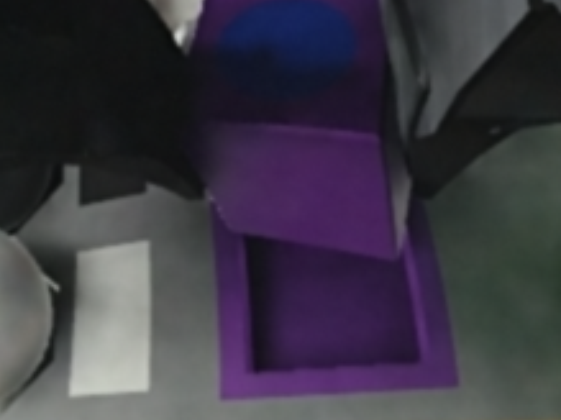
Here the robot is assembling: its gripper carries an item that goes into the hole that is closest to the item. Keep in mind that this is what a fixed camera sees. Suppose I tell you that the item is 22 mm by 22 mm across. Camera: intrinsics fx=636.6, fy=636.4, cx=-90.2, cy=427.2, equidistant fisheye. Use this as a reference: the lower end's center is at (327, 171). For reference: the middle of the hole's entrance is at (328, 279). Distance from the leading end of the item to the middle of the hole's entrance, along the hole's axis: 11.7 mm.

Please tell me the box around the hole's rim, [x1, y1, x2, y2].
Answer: [233, 194, 430, 372]
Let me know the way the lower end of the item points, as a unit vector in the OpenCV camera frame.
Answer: [0.67, 0.26, 0.70]
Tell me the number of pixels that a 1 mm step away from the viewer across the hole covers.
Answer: 6.7
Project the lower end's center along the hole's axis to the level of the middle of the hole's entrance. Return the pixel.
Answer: (334, 223)
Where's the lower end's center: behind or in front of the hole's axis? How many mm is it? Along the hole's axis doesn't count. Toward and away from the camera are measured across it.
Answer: 8.7 mm behind
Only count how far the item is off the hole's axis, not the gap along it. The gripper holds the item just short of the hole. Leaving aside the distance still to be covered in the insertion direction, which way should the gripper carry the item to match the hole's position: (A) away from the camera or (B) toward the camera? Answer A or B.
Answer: B
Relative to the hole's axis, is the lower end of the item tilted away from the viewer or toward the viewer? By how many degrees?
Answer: 1° away
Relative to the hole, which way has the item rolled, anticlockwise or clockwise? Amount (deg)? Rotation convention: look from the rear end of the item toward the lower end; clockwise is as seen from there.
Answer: 20° clockwise
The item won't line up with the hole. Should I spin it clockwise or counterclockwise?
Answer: Spin it 20° counterclockwise.
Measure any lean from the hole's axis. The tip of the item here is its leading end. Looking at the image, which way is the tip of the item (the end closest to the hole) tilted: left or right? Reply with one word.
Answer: right
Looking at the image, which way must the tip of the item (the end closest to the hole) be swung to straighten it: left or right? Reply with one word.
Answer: left
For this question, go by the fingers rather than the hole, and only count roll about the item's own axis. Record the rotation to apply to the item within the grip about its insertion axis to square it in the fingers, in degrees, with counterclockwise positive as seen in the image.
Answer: +10°
